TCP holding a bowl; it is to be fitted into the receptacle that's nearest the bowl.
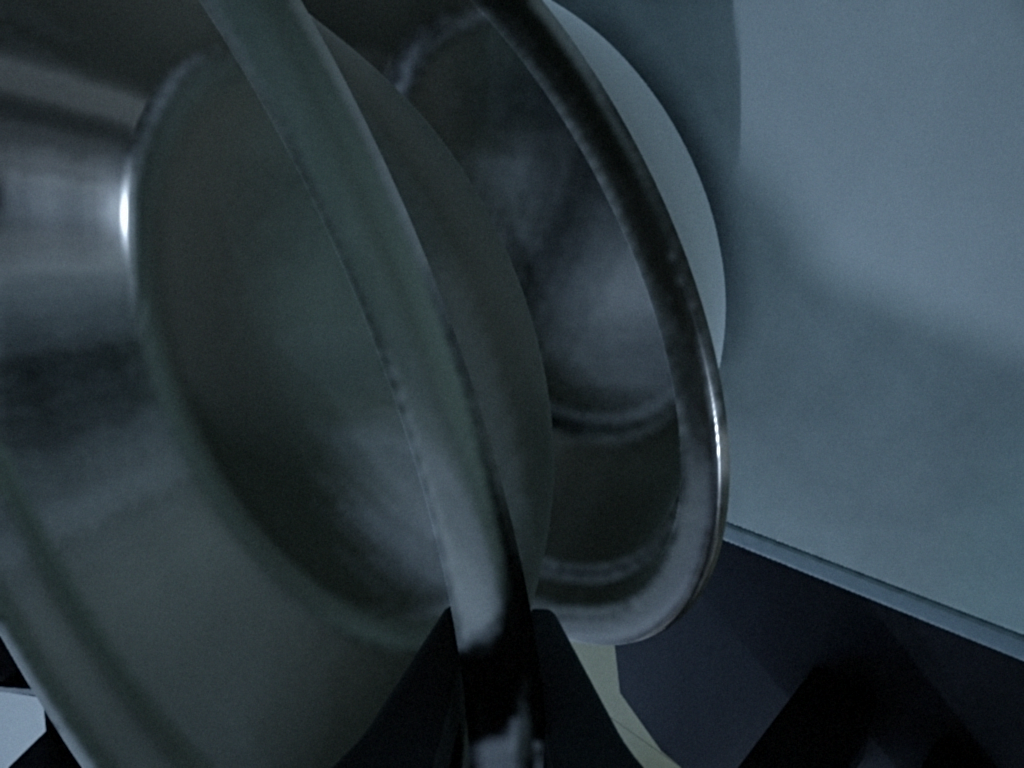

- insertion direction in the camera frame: [0.72, -0.48, 0.50]
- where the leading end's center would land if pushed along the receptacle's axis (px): x=414, y=313
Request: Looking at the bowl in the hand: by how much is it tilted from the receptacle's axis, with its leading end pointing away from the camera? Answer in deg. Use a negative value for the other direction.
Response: 16
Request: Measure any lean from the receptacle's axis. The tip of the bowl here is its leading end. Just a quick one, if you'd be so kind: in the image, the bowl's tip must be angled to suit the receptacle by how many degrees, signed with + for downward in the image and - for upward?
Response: -8°
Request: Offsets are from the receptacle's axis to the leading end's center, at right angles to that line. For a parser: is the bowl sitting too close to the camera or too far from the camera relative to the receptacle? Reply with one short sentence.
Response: It is too close to the camera.
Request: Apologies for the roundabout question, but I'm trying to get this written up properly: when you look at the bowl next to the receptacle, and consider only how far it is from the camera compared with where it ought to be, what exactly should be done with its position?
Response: Move it farther from the camera
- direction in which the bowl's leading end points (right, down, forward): [0.61, -0.31, 0.73]
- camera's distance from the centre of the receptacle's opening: 24.0 cm
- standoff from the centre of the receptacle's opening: 35.3 mm
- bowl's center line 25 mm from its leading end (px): x=230, y=399
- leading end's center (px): x=312, y=369
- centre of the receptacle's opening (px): x=382, y=323
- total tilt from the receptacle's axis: 17°
